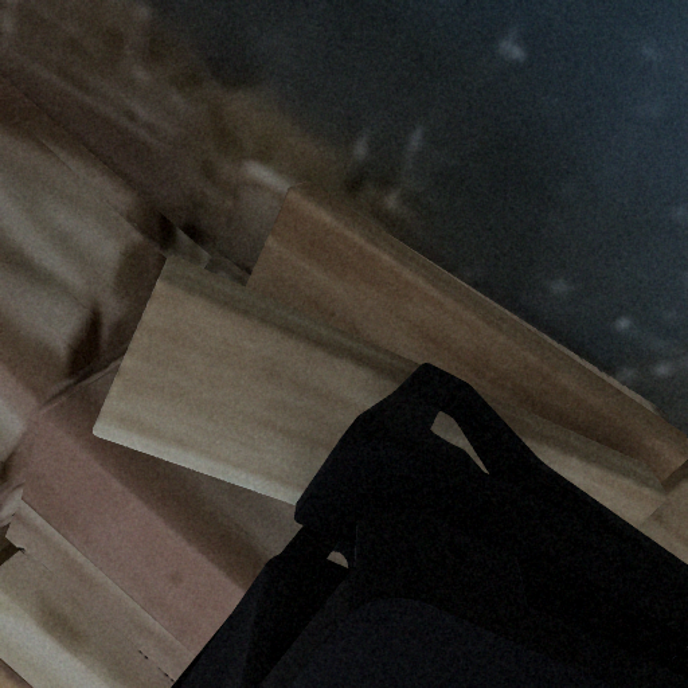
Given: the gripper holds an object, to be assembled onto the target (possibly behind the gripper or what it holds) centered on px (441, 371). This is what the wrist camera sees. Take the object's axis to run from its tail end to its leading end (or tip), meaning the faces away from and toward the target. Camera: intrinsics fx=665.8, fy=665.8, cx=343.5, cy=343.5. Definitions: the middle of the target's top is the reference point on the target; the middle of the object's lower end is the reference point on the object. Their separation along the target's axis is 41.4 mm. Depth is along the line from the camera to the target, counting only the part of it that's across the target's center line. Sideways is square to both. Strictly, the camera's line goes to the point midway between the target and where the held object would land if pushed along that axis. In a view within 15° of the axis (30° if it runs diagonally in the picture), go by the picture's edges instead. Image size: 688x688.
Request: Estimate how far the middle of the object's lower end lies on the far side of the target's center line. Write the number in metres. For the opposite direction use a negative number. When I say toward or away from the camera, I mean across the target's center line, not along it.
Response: 0.002
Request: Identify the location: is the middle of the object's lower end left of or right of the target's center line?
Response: left
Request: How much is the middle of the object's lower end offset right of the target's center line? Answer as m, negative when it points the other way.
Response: -0.002
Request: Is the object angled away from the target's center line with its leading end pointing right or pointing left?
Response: left
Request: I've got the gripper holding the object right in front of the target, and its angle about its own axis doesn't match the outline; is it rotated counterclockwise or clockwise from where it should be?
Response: It's rotated 2° clockwise from where it should be.
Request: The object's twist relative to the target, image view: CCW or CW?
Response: CW
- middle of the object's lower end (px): [392, 434]
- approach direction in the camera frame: [0.40, -0.39, 0.83]
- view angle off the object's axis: 40°
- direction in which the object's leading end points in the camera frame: [-0.05, -0.52, 0.85]
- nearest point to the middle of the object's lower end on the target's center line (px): [400, 434]
